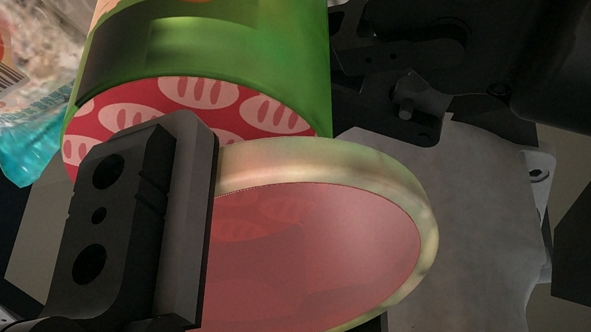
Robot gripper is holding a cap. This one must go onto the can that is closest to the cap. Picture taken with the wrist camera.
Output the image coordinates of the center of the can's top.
[196, 174]

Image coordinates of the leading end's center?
[268, 246]

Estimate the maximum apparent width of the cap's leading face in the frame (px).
330 px

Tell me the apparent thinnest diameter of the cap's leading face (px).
183 px

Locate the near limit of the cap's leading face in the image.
[284, 133]

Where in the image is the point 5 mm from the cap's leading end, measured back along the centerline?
[271, 265]

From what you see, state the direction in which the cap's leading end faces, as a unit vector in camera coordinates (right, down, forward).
[-0.14, -0.77, 0.63]

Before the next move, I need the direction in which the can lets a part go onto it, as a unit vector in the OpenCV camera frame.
[0.04, -0.80, 0.60]

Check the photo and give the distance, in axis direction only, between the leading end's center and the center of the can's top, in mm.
23.8 mm

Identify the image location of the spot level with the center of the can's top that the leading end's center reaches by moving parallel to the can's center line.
[271, 160]

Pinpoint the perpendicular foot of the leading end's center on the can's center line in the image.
[186, 258]

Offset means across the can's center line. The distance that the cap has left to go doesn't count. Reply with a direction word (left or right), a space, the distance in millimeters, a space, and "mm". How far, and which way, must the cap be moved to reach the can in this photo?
left 17.8 mm

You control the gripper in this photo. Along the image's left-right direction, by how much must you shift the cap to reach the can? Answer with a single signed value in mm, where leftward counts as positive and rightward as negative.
+17.8 mm

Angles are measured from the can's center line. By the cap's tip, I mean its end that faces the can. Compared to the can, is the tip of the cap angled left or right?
Left.

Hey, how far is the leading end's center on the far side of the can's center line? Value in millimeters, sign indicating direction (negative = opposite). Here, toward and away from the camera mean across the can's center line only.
-8.1

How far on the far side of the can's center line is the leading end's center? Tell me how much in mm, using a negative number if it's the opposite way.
-8.1

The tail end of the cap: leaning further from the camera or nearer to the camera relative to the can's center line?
Nearer

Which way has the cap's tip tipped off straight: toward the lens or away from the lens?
Away from the lens, by 3°.

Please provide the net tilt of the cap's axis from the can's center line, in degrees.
11 degrees
